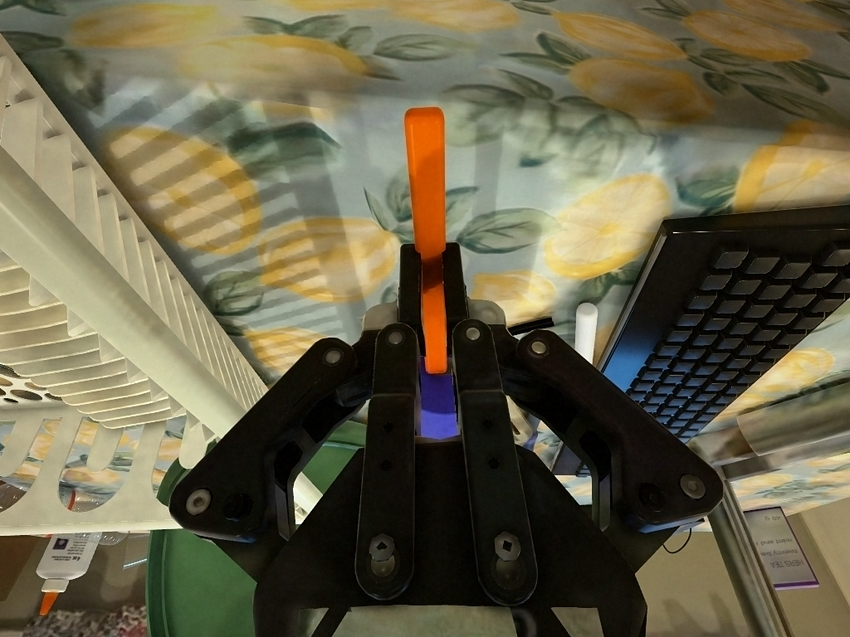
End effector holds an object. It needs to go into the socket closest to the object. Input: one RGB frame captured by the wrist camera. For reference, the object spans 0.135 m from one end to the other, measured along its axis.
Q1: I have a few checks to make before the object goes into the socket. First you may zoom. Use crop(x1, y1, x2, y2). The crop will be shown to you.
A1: crop(400, 300, 500, 400)
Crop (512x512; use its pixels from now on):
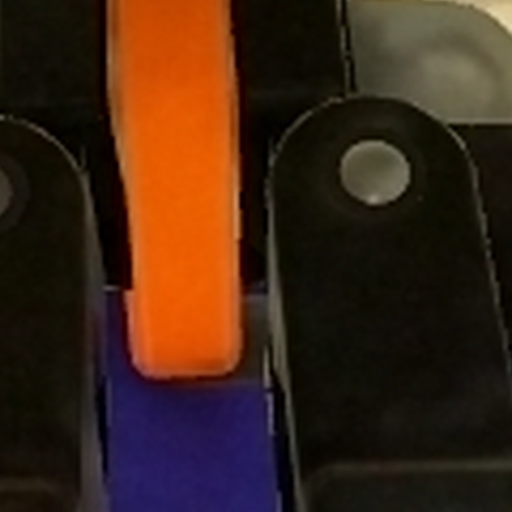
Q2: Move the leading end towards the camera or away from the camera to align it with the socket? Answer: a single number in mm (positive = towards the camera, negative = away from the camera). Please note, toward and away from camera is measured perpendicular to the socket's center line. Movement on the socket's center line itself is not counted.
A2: -2.0
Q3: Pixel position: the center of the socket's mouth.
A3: (231, 340)
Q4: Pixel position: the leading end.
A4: (186, 355)
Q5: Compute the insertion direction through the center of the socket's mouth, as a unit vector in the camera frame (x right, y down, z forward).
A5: [0.05, 0.61, 0.79]
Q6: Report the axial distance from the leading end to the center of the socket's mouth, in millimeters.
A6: 0.6 mm
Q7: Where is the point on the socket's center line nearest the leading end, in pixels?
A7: (231, 337)
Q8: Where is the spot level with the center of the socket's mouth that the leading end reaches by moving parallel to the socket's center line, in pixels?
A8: (186, 358)
